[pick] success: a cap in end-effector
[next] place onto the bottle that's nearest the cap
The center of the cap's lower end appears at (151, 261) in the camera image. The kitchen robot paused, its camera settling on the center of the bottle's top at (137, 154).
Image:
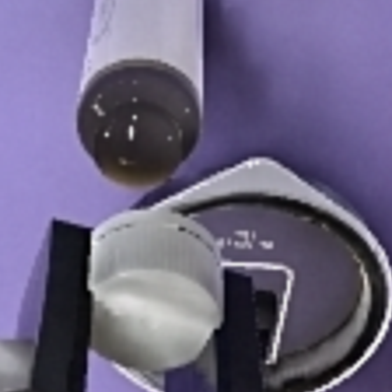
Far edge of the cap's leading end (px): (148, 312)
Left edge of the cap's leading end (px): (80, 258)
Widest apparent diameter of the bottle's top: 89 px
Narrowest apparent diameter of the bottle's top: 72 px
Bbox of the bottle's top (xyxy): [92, 116, 181, 189]
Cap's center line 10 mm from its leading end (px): (149, 307)
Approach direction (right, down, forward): [-0.03, -0.66, 0.75]
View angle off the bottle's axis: 35 degrees
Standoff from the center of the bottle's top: 35 mm
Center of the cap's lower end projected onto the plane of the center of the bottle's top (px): (156, 133)
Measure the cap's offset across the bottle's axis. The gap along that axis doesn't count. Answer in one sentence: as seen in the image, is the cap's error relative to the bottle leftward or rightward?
Its error is rightward.
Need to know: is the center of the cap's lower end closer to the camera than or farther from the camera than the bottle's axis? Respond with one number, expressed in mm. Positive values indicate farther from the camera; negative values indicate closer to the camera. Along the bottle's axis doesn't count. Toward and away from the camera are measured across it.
-5
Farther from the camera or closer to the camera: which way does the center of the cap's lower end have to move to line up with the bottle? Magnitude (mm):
5 mm farther
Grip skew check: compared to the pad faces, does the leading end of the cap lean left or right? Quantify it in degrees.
0 degrees
